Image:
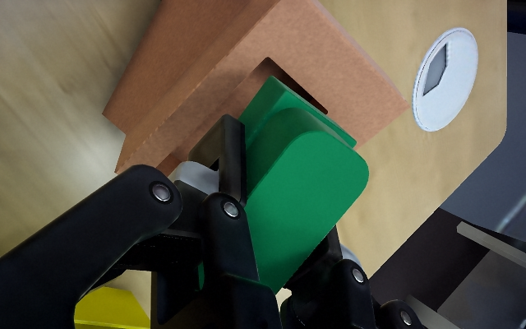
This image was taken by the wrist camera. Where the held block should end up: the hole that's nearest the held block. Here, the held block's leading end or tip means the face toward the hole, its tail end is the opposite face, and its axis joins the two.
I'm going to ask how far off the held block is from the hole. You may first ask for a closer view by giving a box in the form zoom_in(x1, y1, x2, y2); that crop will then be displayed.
zoom_in(80, 9, 400, 329)
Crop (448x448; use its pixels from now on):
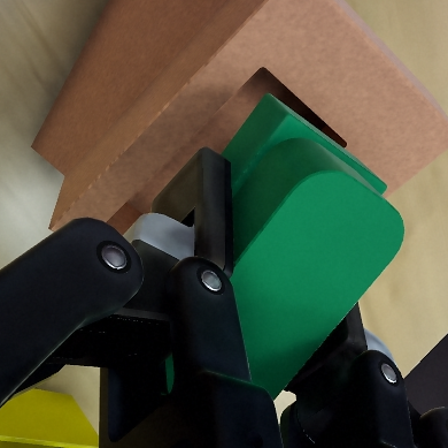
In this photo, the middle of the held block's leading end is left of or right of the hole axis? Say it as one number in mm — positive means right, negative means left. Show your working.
Leading end at (239, 226), hole at (223, 185)
Gap along the axis ≈ 19.4 mm
Pushed straight in, it lands at (235, 185)
Its miss has a component of 12.3 px right
Scale that way ≈ 3.57 px/mm
Offset = 12.3 / 3.57 = 3.4 mm
Final answer: +3.4
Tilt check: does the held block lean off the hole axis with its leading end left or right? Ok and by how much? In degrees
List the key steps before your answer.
Leading end at (239, 226)
30 mm back along its center line: (267, 285)
If it were straight, that would be at (247, 308)
The difference has a component of 21.7 px right
At about 4.64 px/mm, that's 21.7 / 4.64 = 4.7 mm
Its tail end leans asin(4.7 / 30) = 9° that way, so its leading end points left
Final answer: 9 degrees left
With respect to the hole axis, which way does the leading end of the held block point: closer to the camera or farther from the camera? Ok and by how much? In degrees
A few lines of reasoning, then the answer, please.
Leading end at (239, 226)
30 mm back along its center line: (267, 285)
If it were straight, that would be at (247, 308)
The difference has a component of 17.8 px closer to the camera
At about 3.44 px/mm, that's 17.8 / 3.44 = 5.2 mm
Its tail end leans asin(5.2 / 30) = 10° that way, so its leading end points farther from the camera
Final answer: 10 degrees farther
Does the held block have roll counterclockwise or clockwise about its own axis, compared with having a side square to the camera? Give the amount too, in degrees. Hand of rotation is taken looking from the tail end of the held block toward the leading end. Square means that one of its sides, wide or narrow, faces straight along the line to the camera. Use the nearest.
30 degrees counterclockwise
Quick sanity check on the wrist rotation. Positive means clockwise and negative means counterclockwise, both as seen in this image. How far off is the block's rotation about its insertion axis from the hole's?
-5°
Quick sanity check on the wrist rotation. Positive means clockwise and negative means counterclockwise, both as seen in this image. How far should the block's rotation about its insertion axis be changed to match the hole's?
5°
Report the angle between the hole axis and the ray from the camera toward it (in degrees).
33
